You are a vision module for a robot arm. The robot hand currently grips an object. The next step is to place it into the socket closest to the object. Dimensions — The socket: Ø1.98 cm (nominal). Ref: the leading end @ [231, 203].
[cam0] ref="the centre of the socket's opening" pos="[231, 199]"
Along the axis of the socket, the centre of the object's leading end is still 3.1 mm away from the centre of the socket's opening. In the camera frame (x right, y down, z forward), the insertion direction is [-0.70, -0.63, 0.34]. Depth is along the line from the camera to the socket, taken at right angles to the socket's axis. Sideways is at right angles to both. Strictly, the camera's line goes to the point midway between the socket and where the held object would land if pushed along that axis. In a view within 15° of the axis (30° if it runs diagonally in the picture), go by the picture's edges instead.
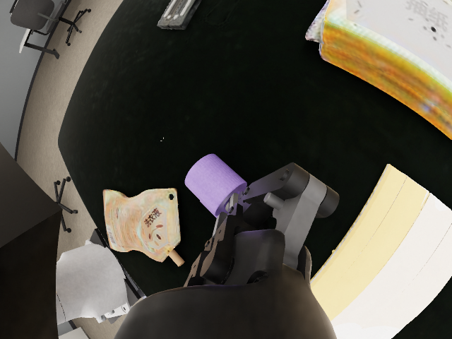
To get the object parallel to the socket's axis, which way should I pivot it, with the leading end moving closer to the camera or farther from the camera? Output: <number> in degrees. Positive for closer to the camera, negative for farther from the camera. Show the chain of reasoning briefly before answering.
If it were straight, the object would be seen about 78° from end-on
It's seen about 64° from end-on
Its tail end leans 78 - 64 = 14° closer to the camera, so its leading end points farther from the camera
Final answer: 14
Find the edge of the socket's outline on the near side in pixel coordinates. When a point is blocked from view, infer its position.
[229, 197]
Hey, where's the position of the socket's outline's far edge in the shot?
[233, 201]
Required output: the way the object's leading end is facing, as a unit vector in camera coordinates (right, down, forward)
[-0.62, -0.56, 0.55]
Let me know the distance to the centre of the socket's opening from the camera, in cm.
19.3 cm
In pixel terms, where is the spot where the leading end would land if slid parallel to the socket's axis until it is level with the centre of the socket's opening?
[229, 201]
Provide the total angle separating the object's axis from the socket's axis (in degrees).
14°
